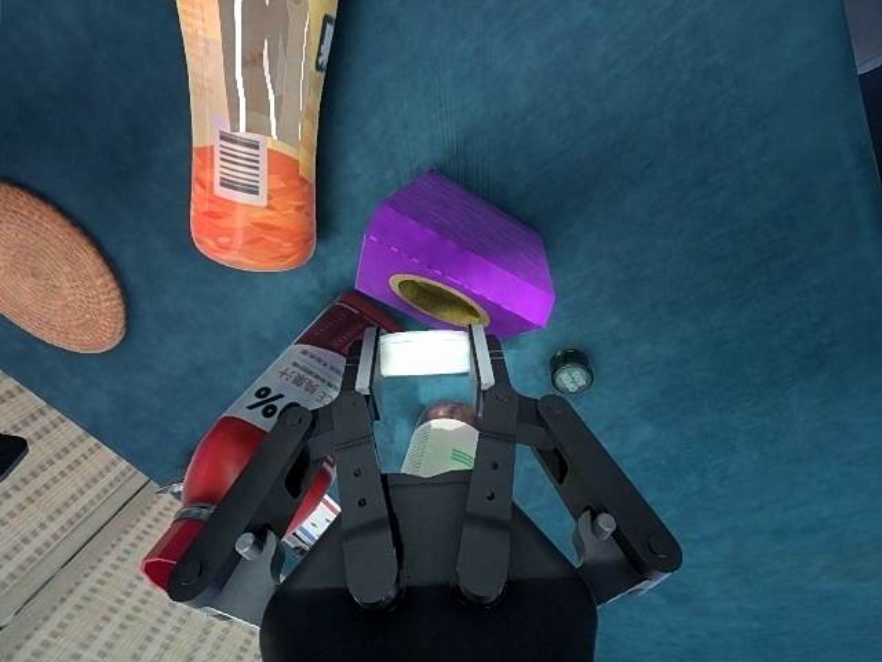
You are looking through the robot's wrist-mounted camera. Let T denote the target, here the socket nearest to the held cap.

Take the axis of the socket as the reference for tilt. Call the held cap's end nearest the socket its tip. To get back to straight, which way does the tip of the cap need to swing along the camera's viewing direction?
Away from the camera
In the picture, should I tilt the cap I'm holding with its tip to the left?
No
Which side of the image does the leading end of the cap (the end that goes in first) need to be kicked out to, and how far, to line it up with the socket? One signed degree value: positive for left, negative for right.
-26.0°
